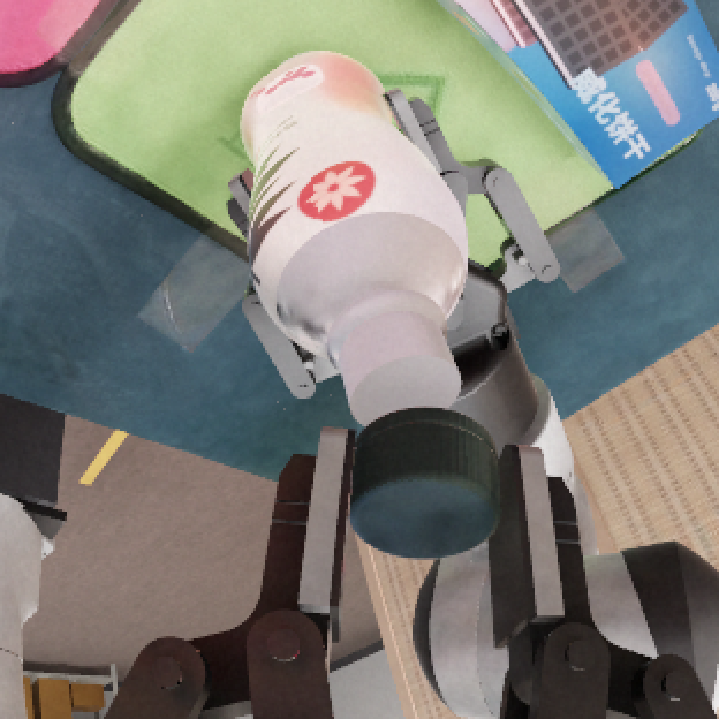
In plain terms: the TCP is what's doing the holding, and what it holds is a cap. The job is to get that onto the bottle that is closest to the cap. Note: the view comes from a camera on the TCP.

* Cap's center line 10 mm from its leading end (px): [424, 494]
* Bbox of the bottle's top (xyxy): [350, 356, 461, 431]
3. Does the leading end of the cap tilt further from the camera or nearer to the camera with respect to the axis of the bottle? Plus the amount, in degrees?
11° further
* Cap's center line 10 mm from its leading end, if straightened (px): [437, 496]
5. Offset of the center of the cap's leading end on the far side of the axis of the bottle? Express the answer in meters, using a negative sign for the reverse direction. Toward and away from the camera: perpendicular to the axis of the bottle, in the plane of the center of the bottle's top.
0.0003
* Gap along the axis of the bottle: 0.0171 m
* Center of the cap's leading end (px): [424, 457]
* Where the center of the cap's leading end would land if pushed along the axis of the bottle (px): [405, 397]
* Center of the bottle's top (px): [406, 396]
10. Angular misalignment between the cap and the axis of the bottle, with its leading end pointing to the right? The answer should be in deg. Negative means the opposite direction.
13
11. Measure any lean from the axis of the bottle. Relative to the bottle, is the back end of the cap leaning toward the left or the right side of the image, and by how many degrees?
Toward the left side, 13 degrees
